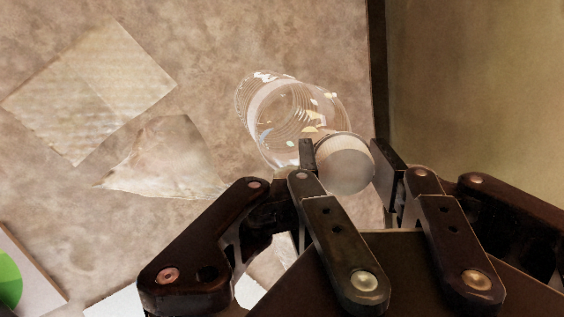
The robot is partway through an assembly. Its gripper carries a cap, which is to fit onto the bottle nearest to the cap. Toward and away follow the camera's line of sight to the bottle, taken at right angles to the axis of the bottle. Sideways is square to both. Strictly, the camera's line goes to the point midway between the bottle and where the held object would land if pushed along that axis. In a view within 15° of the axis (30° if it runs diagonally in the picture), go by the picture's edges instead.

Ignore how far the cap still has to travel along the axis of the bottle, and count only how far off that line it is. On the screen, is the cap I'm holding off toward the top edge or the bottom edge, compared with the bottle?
top
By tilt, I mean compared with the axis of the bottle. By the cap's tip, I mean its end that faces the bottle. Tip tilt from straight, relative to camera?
5.3° away from the camera.
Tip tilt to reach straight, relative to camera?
5.3° toward the camera.
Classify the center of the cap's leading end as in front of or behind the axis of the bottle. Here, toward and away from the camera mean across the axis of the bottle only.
behind
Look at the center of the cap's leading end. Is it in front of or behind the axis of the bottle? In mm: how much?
behind, 1.7 mm
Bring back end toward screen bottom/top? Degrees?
Toward screen top, 15.9°
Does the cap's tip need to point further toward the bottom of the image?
Yes
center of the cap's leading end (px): (340, 157)
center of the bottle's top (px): (331, 154)
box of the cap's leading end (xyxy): [311, 131, 370, 182]
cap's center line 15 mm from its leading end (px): (345, 172)
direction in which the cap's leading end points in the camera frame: [0.00, -0.48, 0.88]
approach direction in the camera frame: [-0.25, -0.33, 0.91]
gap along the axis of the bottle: 7.0 mm
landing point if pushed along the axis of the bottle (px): (335, 153)
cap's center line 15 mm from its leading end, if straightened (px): (353, 167)
